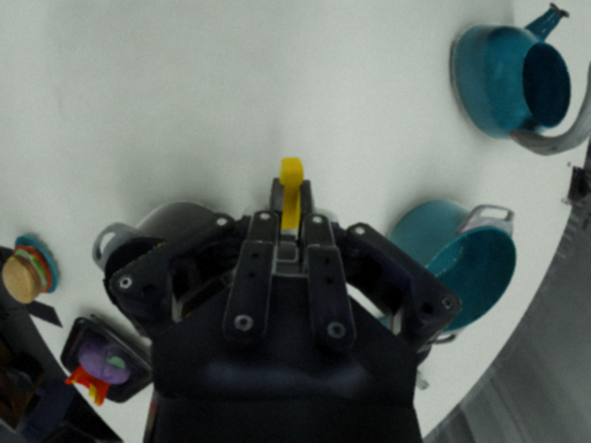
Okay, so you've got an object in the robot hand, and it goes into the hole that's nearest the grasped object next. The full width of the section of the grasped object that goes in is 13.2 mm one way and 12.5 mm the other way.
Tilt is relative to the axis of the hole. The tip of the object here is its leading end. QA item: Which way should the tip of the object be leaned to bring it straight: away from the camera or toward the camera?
The tip should be leaned 2° toward the camera.
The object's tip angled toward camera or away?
away
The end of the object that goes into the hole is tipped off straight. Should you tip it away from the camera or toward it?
toward
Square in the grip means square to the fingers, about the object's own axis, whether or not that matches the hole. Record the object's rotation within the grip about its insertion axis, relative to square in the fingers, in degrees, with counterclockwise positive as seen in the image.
+8°
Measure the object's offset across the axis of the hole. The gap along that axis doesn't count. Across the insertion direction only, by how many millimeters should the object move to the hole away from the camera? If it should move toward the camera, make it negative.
-5.7 mm
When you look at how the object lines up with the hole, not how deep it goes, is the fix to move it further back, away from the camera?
No
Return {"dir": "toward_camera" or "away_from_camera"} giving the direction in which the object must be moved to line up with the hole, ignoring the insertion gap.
{"dir": "toward_camera"}
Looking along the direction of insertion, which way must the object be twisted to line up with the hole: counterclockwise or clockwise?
clockwise
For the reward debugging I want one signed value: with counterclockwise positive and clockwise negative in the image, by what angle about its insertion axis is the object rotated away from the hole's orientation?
8°
